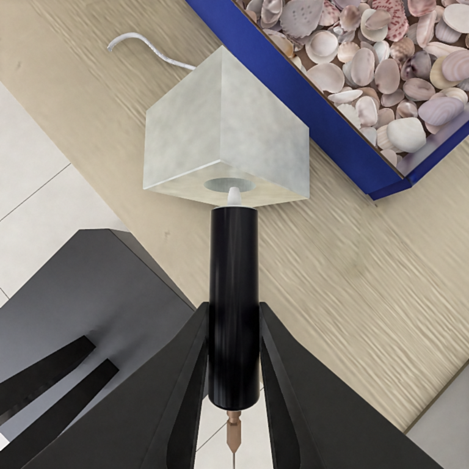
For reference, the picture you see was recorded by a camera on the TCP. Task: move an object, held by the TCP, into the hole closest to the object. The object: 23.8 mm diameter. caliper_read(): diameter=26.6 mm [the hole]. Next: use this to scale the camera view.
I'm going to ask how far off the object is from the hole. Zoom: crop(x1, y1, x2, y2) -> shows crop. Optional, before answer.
crop(120, 140, 340, 360)
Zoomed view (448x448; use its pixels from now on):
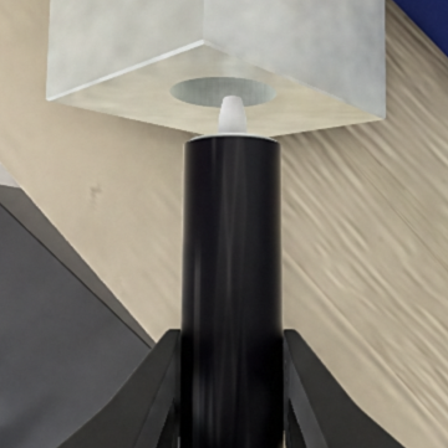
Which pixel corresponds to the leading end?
(232,98)
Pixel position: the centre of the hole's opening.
(223,94)
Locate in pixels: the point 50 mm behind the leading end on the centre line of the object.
(232,305)
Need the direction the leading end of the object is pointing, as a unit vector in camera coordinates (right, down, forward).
[0.00, -1.00, 0.10]
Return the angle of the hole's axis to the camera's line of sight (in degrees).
74°
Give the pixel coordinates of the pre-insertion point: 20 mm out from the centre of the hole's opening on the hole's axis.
(221,173)
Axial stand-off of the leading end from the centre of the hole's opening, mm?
2 mm
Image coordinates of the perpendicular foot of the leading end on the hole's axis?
(223,100)
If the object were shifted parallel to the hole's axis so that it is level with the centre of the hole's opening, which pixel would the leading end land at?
(232,92)
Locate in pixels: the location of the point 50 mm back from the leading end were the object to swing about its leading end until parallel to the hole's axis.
(229,304)
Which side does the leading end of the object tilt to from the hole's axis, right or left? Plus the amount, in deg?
Left, 1°
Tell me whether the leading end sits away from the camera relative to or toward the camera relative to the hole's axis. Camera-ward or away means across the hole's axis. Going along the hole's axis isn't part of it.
Toward
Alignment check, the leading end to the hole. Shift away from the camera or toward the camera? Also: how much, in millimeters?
Away, 2 mm
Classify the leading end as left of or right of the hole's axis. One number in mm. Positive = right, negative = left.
2
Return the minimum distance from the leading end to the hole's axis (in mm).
3 mm
